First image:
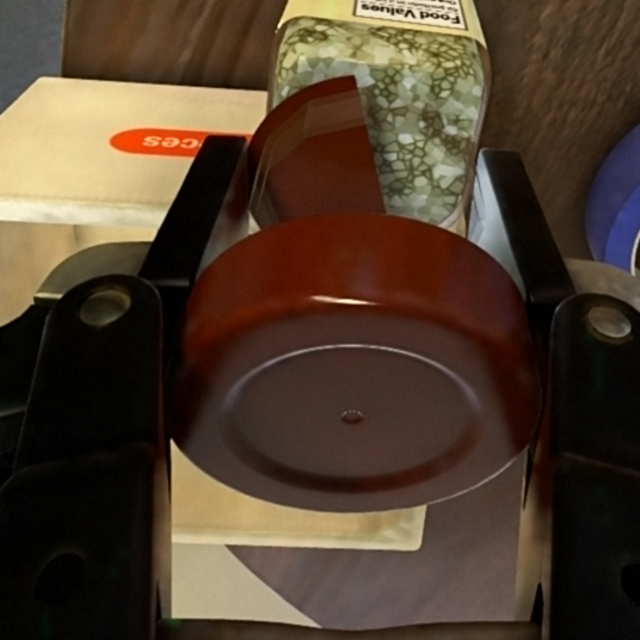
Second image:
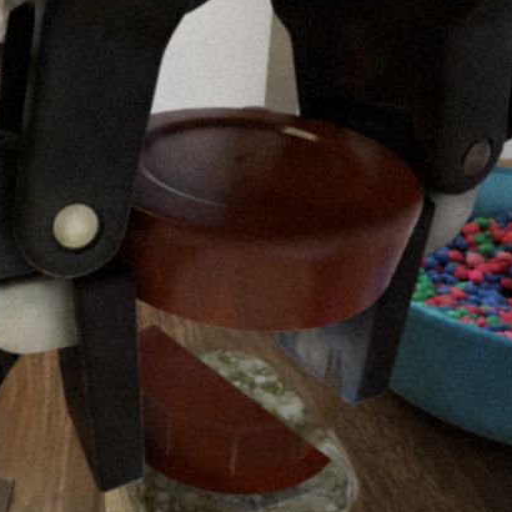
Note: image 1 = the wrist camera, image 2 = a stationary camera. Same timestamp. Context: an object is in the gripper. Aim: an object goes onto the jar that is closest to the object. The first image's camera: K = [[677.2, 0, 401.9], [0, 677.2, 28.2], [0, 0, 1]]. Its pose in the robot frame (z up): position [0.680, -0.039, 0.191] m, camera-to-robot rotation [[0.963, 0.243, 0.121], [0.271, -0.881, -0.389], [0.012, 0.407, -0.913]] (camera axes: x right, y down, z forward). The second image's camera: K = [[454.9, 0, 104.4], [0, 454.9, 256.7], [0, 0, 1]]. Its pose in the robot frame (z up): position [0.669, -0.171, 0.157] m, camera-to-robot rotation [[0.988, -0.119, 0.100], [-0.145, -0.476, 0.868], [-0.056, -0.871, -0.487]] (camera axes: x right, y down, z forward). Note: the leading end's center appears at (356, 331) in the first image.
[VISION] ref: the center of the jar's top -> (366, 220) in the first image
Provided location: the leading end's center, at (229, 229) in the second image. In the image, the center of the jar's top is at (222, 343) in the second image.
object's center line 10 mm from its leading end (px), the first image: (353, 407)
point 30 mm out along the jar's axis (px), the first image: (356, 384)
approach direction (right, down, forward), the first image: [-0.01, -0.41, 0.91]
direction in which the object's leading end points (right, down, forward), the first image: [-0.02, -0.51, 0.86]
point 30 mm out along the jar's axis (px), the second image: (237, 182)
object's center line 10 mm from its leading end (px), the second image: (240, 169)
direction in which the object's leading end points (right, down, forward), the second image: [0.00, 0.82, 0.58]
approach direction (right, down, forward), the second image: [0.06, 0.87, 0.49]
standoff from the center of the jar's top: 22.4 mm
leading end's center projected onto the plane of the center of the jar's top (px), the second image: (219, 343)
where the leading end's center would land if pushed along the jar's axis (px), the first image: (363, 218)

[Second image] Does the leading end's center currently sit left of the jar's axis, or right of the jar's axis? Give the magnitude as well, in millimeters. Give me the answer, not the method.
left, 0.5 mm

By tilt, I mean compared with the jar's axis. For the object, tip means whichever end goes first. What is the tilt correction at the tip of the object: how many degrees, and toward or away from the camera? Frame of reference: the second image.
5° toward the camera

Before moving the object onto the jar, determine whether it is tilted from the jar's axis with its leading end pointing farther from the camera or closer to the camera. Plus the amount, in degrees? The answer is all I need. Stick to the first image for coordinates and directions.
closer, 7°

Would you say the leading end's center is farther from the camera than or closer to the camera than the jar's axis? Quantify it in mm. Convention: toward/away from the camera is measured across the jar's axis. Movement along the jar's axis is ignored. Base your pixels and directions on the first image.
closer, 0.3 mm
